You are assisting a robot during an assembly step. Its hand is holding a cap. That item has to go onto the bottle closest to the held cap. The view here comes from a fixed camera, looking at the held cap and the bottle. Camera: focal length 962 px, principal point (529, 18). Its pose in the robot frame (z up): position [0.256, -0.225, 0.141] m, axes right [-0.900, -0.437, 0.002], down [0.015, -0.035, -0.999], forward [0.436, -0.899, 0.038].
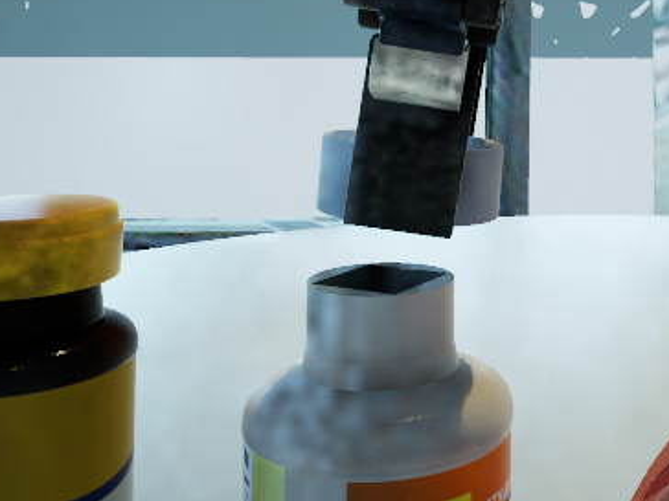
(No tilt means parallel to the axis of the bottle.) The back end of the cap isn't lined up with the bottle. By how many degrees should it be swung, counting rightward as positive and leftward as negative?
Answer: -4°
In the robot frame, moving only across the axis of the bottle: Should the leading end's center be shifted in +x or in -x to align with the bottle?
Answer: +x
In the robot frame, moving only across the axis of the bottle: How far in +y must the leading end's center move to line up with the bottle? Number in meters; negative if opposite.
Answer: +0.0070
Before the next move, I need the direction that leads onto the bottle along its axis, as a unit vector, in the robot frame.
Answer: [0.00, 0.00, -1.00]
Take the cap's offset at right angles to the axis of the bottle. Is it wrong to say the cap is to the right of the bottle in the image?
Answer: No
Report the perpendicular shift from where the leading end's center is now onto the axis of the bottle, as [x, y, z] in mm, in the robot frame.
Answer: [2.2, 7.0, 0.0]
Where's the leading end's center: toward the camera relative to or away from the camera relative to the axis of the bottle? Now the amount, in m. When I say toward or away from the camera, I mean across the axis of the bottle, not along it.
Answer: Away, 0.0046 m
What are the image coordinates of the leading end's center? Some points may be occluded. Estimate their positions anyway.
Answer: (408, 209)
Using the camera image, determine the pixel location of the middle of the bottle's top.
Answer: (381, 278)
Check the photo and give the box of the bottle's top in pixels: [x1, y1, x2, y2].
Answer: [306, 262, 454, 296]
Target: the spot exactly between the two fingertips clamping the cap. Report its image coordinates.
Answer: (411, 205)
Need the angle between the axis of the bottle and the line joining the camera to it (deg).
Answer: 77 deg
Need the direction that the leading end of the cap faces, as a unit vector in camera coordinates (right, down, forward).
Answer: [-0.07, 1.00, -0.04]
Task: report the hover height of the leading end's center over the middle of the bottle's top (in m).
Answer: 0.0136 m
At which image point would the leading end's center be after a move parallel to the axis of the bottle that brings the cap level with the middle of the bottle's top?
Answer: (408, 272)
